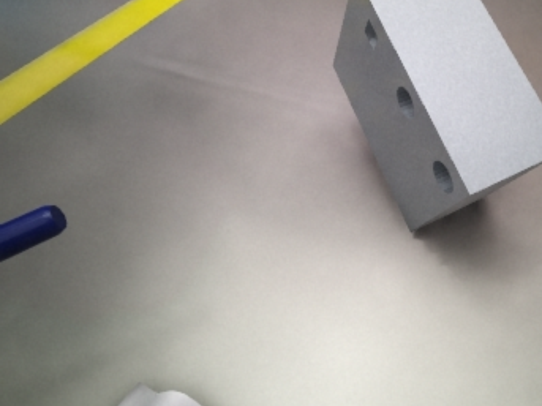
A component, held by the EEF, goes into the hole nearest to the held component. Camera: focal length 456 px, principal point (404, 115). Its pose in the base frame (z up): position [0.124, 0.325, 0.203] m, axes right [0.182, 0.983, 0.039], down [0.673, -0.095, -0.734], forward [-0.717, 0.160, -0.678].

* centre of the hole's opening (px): (405, 102)
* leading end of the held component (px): (58, 216)
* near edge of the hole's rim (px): (412, 100)
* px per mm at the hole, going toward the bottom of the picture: 2.3
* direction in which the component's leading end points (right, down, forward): [0.86, -0.43, 0.29]

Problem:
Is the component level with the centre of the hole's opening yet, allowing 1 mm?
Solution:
no
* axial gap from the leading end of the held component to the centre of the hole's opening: 133.6 mm
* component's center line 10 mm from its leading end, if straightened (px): (24, 228)
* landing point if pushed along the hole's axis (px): (397, 100)

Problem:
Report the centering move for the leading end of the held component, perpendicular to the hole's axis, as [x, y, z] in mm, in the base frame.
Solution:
[6.1, 2.2, 3.4]

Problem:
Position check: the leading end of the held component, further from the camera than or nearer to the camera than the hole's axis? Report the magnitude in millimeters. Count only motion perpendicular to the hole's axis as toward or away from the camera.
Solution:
further, 7.0 mm

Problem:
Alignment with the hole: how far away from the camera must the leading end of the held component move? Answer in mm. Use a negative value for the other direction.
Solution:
-7.0

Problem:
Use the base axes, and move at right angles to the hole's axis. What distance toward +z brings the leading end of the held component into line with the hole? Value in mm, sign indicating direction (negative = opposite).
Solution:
+3.4

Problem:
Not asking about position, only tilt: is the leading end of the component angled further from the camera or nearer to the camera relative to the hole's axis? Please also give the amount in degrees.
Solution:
nearer, 6°

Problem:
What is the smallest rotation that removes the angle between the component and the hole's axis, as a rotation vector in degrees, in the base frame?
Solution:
[-8, -3, -1]

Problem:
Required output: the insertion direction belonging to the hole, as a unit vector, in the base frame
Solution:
[-0.33, 0.94, 0.00]

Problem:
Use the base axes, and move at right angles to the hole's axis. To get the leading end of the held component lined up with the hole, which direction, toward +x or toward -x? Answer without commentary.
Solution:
+x
